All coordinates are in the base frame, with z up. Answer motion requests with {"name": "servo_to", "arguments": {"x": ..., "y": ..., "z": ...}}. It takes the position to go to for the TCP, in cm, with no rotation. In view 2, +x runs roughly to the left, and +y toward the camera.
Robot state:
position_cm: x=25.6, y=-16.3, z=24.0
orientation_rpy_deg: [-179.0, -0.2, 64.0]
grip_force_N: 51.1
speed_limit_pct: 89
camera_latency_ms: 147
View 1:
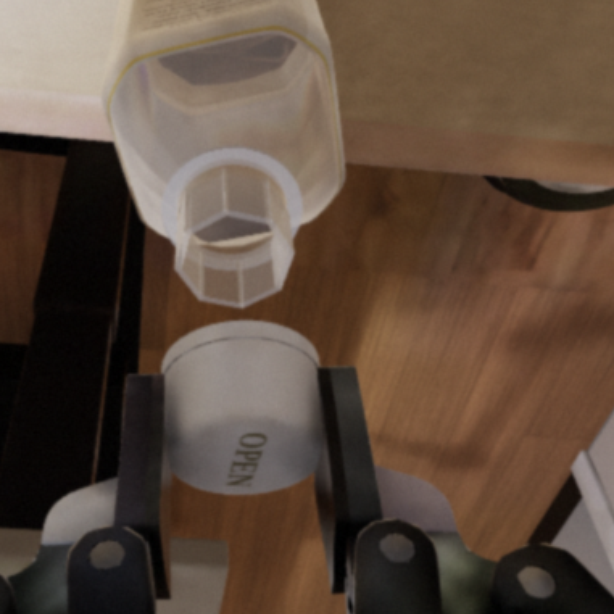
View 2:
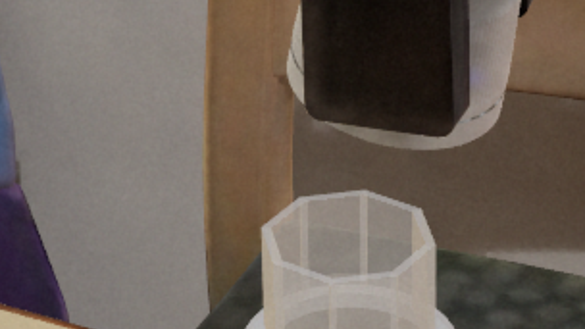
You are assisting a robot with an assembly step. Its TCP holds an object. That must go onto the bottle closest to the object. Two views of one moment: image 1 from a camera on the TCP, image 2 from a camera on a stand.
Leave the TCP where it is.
{"name": "servo_to", "arguments": {"x": 25.6, "y": -16.3, "z": 24.0}}
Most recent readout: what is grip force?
51.1 N
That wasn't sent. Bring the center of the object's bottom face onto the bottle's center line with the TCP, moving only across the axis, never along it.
{"name": "servo_to", "arguments": {"x": 26.2, "y": -16.6, "z": 24.0}}
